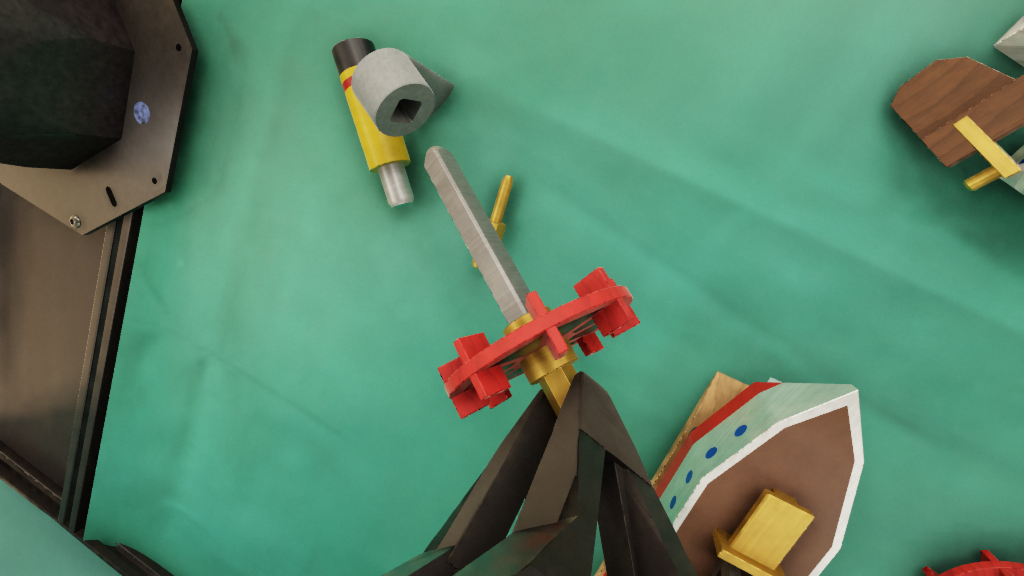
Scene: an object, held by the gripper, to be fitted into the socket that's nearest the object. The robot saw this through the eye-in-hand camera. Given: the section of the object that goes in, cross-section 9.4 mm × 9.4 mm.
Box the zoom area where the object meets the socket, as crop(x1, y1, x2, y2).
crop(350, 30, 540, 220)
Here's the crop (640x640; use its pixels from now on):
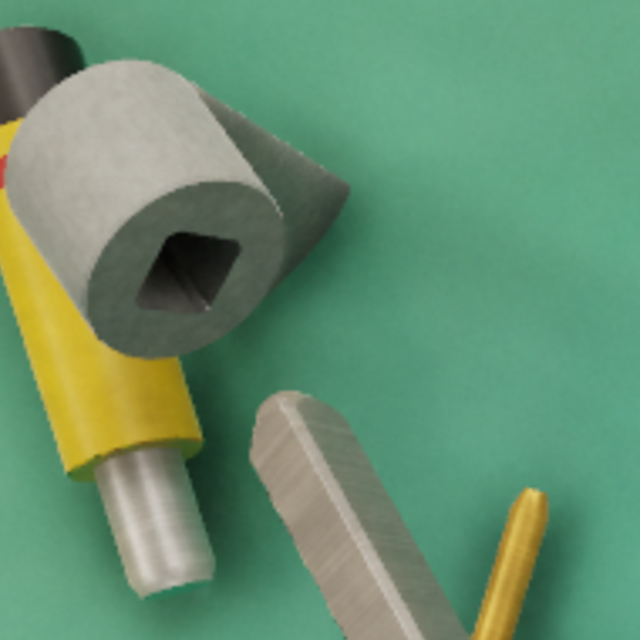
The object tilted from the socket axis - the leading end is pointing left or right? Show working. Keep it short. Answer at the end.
Leading end at [281, 409]
20 mm back along its center line: [354, 542]
If it were straight, that would be at [371, 539]
The difference has a component of 16.0 px left
At about 8.85 px/mm, that's 16.0 / 8.85 = 1.8 mm
Its tail end leans asin(1.8 / 20) = 5° that way, so its leading end points right
Answer: Right
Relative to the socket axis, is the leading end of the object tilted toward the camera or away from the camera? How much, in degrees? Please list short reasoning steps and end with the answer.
If it were straight, the object would be seen about 57° from end-on
It's seen about 53° from end-on
Its tail end leans 57 - 53 = 4° toward the camera, so its leading end points away from the camera
Answer: 4 deg away
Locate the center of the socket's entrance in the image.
[188, 274]
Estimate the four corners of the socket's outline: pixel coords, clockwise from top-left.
[170, 229], [245, 242], [205, 315], [131, 307]
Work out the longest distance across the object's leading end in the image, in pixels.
68
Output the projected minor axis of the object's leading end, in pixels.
43
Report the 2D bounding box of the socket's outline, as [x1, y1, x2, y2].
[131, 229, 245, 315]
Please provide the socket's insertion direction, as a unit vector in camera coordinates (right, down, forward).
[-0.55, -0.80, 0.22]
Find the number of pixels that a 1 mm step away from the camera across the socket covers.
5.7
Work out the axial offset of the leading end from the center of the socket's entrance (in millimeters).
23.2
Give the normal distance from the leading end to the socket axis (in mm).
1.8
